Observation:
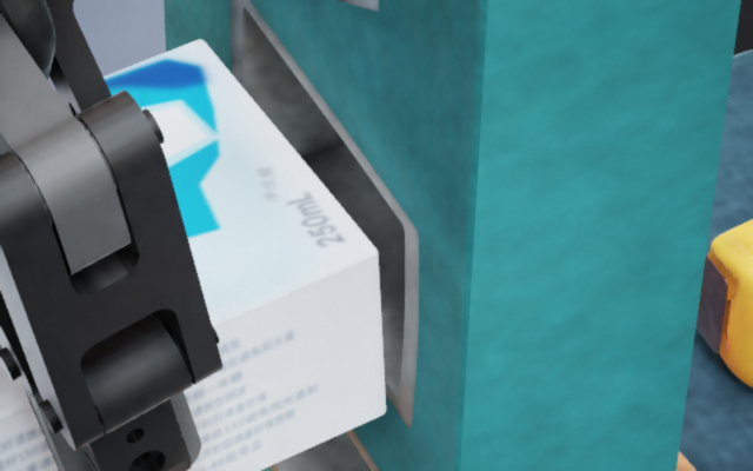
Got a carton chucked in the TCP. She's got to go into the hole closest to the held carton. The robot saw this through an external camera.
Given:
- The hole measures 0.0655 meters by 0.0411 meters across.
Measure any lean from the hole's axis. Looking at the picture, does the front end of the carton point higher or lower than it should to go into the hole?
higher
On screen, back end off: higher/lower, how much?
Lower, 5.0°
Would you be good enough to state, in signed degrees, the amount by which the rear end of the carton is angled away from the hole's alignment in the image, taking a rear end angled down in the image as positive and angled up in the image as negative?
+5.0°
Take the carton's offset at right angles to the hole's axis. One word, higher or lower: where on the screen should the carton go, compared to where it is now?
higher
